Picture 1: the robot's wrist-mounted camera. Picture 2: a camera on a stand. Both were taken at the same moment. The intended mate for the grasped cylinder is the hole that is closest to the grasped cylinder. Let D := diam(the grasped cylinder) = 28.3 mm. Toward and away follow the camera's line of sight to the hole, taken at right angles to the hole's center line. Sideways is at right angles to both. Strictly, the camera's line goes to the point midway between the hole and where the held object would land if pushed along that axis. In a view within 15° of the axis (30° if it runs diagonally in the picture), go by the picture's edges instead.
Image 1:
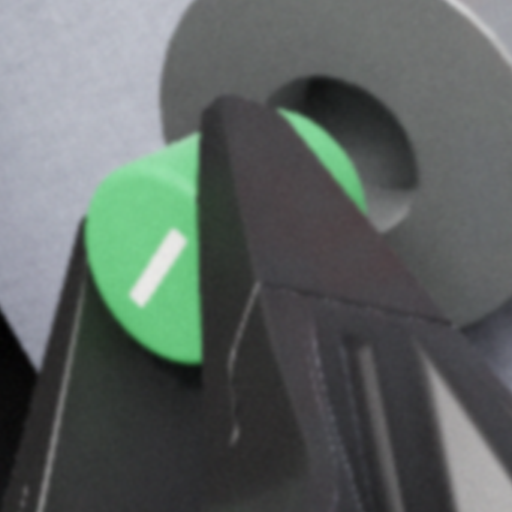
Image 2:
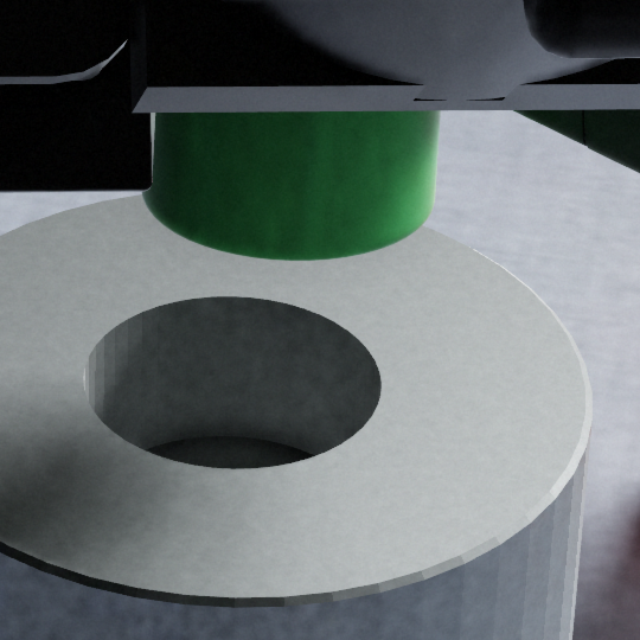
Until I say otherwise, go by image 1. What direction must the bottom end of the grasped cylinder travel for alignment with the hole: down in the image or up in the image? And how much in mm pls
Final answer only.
0 mm
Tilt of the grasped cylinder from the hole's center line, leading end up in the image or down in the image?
down
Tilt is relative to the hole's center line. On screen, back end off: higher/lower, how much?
Higher, 8°
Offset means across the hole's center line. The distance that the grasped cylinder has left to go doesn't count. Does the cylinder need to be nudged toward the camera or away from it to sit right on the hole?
Away from it
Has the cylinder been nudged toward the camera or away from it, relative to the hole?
Toward it
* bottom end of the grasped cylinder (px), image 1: (286, 198)
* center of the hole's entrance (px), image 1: (332, 158)
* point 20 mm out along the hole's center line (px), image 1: (270, 214)
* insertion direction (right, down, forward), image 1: [0.63, -0.44, 0.64]
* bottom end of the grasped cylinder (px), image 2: (287, 203)
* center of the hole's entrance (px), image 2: (232, 380)
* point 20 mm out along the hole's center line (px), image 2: (237, 211)
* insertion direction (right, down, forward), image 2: [0.01, 0.81, 0.58]
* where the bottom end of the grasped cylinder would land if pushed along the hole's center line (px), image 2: (280, 373)
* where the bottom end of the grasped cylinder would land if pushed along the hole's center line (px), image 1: (349, 141)
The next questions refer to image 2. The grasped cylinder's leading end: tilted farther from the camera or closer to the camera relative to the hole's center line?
closer
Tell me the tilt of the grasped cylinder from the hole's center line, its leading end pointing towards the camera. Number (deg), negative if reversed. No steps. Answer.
9
